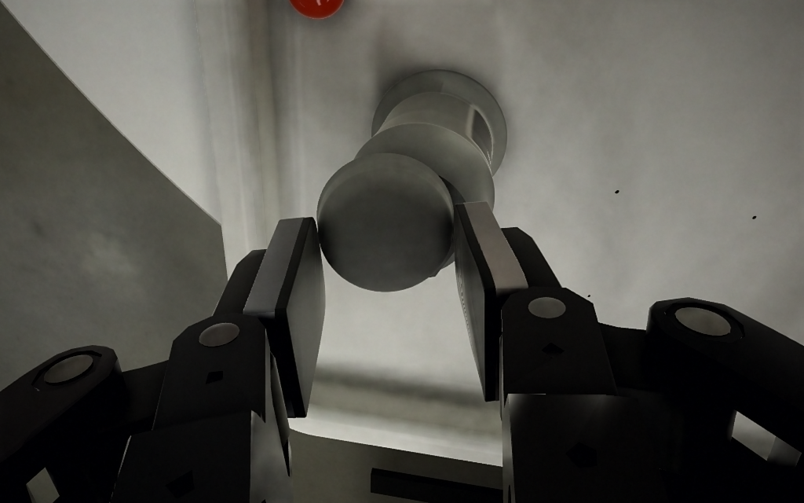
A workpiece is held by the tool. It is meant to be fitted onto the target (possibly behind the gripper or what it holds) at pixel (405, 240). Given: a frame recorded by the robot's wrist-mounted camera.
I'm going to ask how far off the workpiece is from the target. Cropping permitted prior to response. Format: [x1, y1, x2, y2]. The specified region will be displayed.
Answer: [270, 60, 560, 350]
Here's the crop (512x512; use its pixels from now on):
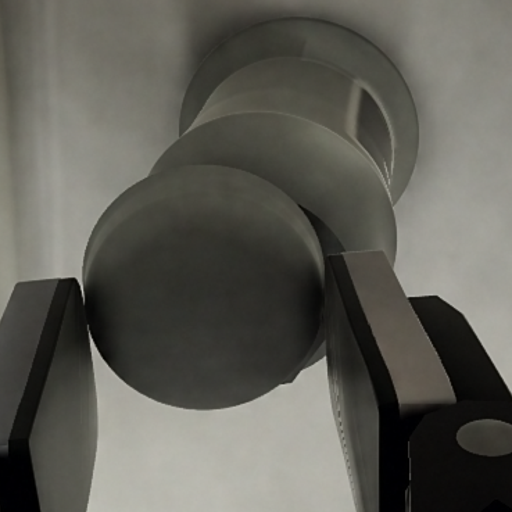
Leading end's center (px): (203,281)
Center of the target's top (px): (238,318)
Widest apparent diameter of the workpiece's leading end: 242 px
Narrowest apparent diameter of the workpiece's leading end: 219 px
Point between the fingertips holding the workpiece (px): (206,328)
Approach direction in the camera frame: [0.17, -0.52, 0.84]
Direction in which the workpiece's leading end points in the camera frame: [-0.03, -0.47, 0.88]
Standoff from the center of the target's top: 6.1 mm
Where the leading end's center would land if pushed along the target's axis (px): (213,258)

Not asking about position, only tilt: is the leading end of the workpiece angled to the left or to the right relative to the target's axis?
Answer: Left

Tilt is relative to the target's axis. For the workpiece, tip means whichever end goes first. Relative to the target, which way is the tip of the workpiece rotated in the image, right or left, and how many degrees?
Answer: Left, 9.8 degrees

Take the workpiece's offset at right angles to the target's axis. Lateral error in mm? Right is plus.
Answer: -5.8 mm

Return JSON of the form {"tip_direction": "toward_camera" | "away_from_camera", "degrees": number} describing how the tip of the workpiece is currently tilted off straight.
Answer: {"tip_direction": "away_from_camera", "degrees": 7.3}

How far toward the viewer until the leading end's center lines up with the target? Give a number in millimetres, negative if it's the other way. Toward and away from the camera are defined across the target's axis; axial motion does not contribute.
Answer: -7.2

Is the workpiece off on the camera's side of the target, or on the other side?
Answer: the camera's side
